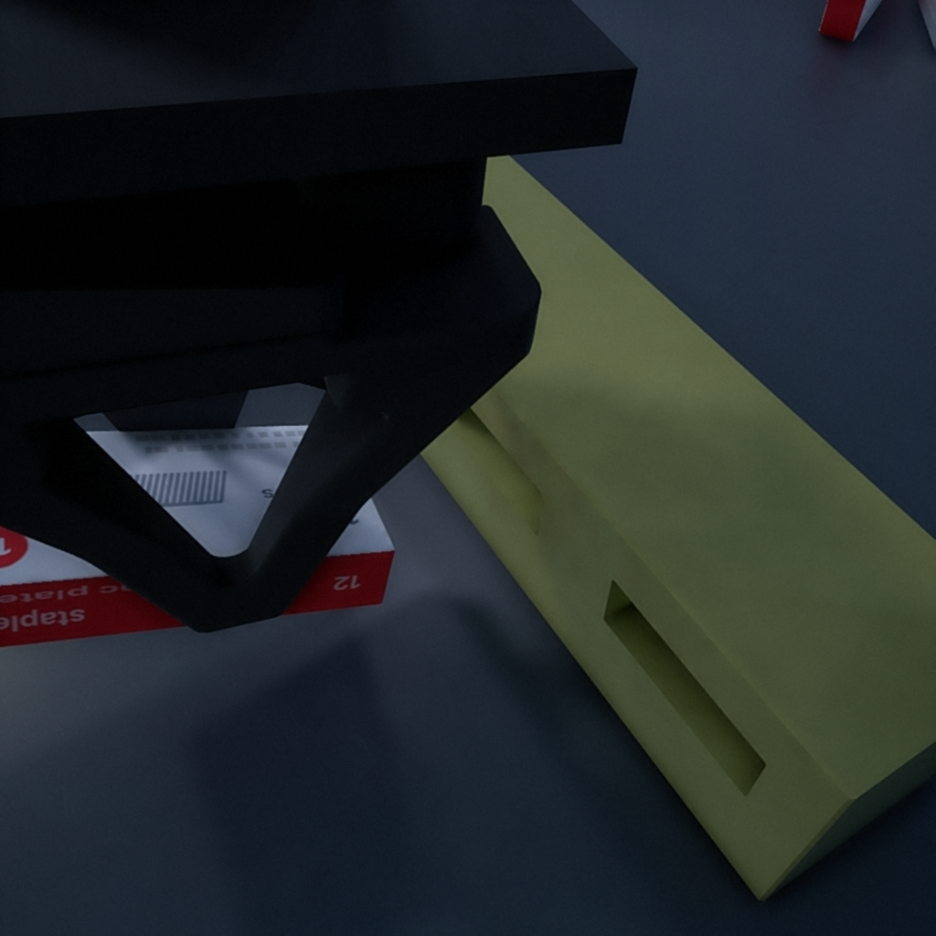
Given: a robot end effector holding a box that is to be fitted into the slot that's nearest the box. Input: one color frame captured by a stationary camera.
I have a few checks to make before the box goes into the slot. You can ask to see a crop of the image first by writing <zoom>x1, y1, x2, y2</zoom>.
<zoom>100, 280, 640, 820</zoom>
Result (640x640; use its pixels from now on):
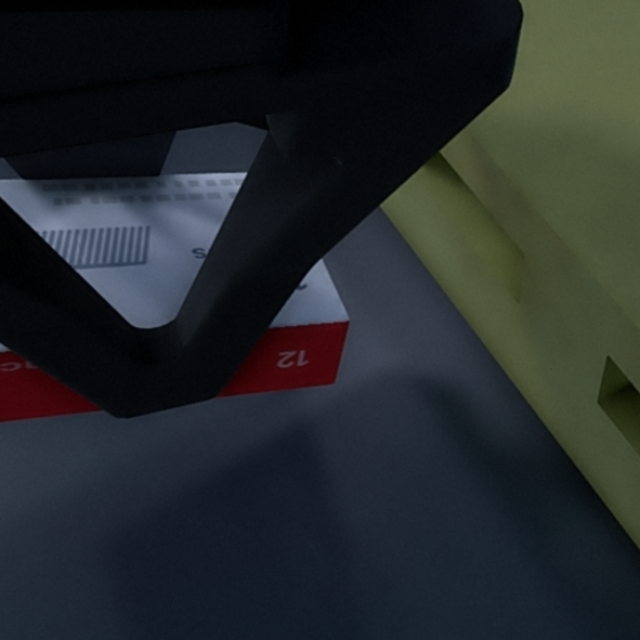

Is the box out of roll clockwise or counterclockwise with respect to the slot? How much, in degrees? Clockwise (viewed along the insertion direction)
Counterclockwise, 8°

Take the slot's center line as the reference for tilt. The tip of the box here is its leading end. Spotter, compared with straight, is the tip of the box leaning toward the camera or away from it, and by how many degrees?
Away from the camera, 8°

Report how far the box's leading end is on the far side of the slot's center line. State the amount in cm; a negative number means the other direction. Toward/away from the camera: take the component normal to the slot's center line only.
-0.02

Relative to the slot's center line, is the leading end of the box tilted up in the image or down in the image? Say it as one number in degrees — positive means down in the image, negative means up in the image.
21

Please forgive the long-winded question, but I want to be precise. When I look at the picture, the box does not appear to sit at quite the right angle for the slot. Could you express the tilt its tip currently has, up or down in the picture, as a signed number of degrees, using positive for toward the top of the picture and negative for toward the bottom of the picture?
-21°

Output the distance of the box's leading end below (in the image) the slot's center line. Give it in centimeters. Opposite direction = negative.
-0.01
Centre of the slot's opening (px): (457, 201)
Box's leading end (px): (307, 272)
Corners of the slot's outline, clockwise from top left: (399, 102), (524, 254), (519, 305), (401, 157)
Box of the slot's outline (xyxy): [399, 102, 524, 305]
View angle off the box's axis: 72°
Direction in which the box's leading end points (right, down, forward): [0.91, -0.05, 0.42]
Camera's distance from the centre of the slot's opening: 18.3 cm
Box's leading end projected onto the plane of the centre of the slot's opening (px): (457, 200)
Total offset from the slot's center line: 0.03 cm
